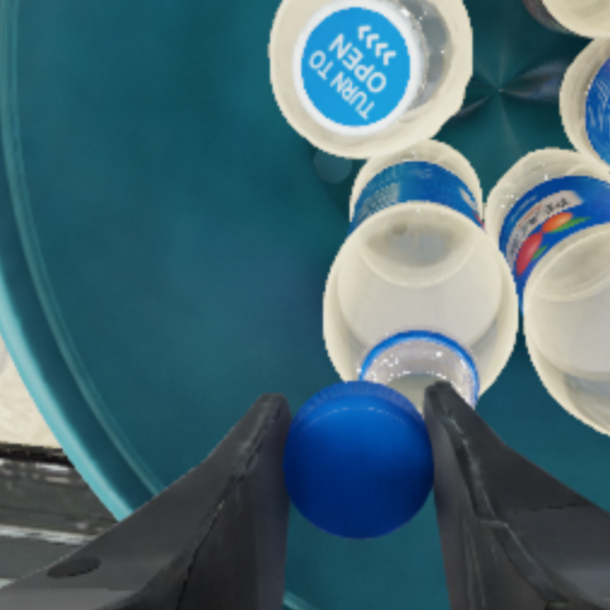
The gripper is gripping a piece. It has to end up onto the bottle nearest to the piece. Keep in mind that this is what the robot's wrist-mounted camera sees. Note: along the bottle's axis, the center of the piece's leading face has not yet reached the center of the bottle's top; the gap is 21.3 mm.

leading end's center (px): (358,450)
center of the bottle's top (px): (418,414)
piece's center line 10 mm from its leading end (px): (358,467)
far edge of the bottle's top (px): (415,457)
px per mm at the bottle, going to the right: 4.2
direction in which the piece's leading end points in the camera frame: [0.02, -0.22, 0.98]
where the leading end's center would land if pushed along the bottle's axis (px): (364,400)
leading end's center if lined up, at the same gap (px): (419,465)

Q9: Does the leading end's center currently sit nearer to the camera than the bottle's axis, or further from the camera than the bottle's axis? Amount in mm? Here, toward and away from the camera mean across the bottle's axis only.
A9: nearer, 3 mm

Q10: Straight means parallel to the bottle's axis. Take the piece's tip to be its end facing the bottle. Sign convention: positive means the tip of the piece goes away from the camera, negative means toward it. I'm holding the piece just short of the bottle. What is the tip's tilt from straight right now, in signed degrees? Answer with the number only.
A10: 14.1

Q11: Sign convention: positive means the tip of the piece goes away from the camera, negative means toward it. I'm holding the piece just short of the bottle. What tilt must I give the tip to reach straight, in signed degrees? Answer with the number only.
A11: -14.1

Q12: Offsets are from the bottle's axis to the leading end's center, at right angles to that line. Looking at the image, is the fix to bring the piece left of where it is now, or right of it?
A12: The fix is to bring it right.

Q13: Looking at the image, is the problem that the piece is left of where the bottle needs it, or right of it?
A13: It's left of it.

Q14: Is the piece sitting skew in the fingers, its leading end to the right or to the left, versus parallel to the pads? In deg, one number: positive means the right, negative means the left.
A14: -1.0

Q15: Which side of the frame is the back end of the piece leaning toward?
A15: Right

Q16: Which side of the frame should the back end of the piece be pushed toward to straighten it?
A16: Left
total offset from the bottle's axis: 13 mm
